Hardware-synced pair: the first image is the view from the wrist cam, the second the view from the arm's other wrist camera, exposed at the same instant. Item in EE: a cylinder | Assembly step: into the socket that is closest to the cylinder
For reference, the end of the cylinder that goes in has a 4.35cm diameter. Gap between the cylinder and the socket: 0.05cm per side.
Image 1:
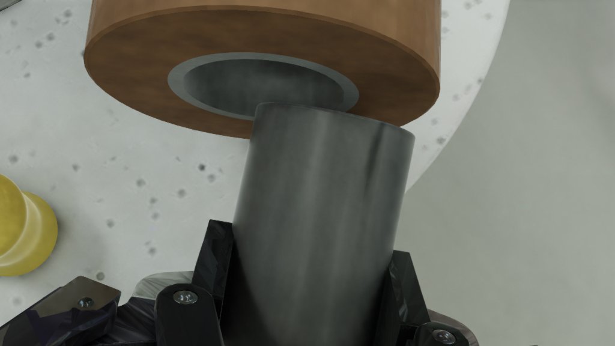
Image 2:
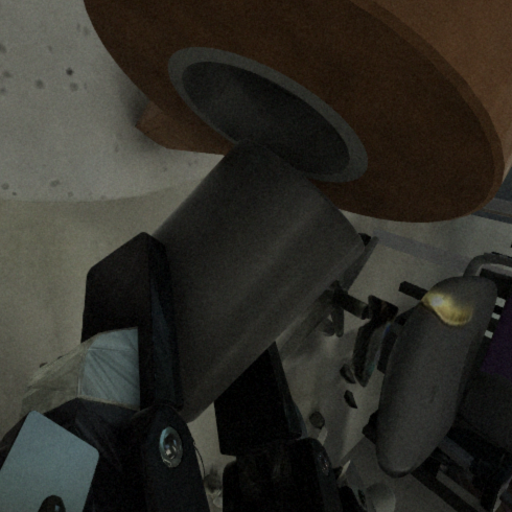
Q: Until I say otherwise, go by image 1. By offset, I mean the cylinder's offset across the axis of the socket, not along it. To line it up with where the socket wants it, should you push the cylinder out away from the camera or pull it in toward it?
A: Push out
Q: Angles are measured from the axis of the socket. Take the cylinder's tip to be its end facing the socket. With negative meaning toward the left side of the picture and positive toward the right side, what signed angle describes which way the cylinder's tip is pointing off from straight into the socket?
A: +8°
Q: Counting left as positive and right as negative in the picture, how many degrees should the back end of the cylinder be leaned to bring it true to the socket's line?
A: -8°
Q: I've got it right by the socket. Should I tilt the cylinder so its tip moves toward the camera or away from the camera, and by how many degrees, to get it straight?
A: Tip away from the camera, 13°
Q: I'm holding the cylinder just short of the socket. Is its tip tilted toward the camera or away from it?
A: Toward the camera.
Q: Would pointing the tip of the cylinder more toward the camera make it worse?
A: Yes
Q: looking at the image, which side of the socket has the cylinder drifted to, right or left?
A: right
